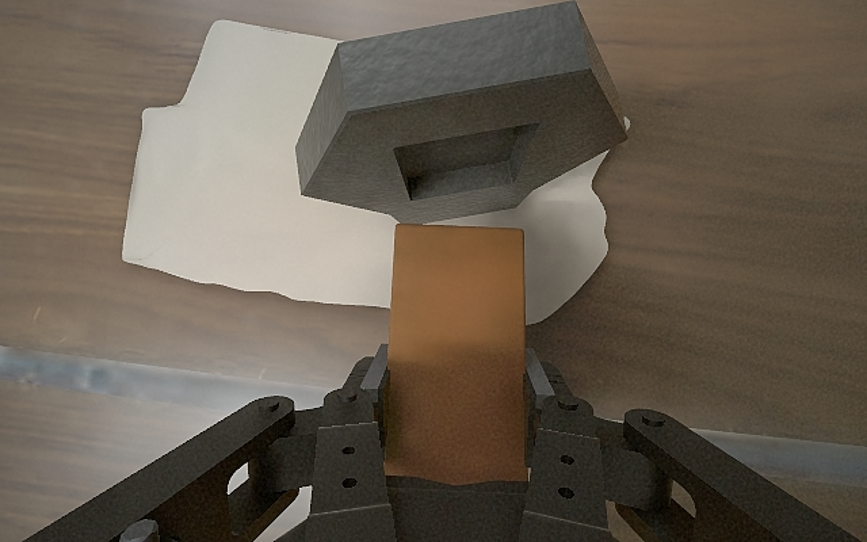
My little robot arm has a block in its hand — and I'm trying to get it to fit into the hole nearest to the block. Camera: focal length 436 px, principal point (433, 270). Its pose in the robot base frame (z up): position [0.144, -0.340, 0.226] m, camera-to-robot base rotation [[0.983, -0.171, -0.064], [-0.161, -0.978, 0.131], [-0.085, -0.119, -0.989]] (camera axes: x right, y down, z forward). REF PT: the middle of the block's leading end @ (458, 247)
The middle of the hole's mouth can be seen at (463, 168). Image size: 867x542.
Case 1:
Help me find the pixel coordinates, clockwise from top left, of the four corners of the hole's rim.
(392, 147), (539, 122), (513, 183), (410, 201)

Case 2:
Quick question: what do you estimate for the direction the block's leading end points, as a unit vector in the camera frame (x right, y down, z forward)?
[0.06, -0.97, 0.24]

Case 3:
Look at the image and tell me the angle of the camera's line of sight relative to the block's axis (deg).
73

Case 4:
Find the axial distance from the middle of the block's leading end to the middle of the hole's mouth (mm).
25.2

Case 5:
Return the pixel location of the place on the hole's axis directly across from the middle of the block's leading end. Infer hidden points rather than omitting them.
(475, 237)

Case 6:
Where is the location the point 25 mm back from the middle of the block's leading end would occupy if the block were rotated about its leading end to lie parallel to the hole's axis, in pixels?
(469, 312)

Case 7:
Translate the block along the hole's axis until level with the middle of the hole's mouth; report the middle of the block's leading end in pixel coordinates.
(447, 184)

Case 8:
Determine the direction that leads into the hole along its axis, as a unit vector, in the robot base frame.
[0.00, 1.00, 0.00]

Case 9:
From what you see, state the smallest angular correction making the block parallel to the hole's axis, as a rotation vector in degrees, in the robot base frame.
[7, 0, 12]

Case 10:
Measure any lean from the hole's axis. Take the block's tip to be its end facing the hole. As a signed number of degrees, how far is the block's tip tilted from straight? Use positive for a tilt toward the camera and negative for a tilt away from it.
-7°

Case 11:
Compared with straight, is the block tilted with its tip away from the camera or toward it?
It's tilted with its tip away from the camera.

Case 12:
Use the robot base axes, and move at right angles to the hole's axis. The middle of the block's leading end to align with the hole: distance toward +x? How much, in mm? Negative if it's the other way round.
6.6

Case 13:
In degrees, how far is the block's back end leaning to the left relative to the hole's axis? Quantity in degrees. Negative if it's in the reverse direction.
12

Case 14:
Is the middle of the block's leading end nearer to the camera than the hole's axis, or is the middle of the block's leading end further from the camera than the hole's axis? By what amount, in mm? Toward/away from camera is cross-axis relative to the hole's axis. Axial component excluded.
13.8 mm further
